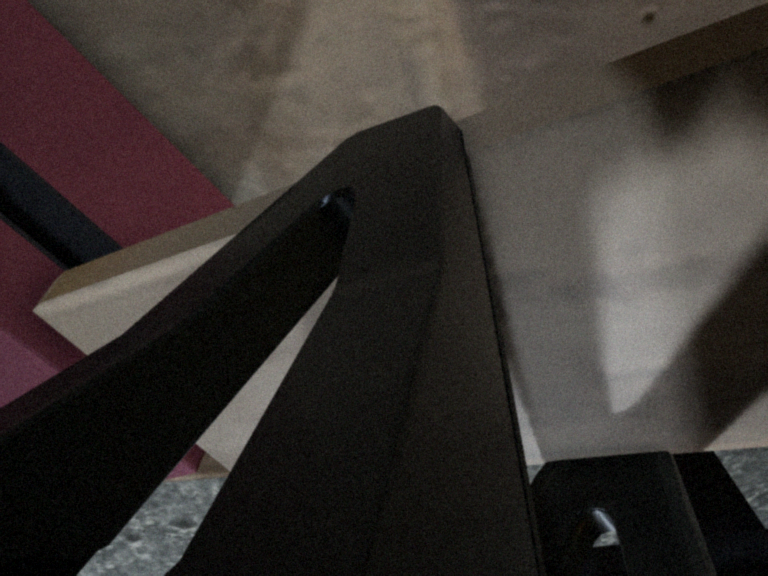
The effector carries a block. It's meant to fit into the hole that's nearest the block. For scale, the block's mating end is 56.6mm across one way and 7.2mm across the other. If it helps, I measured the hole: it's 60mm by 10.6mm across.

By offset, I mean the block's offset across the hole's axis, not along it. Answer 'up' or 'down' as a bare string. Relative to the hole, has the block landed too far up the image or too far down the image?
down
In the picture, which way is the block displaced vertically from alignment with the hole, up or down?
Down
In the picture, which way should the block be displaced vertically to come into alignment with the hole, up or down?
Up
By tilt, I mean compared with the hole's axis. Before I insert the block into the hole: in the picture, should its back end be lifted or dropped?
Lifted
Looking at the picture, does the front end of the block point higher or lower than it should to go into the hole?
higher
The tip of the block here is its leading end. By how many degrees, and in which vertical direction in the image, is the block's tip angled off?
5° up
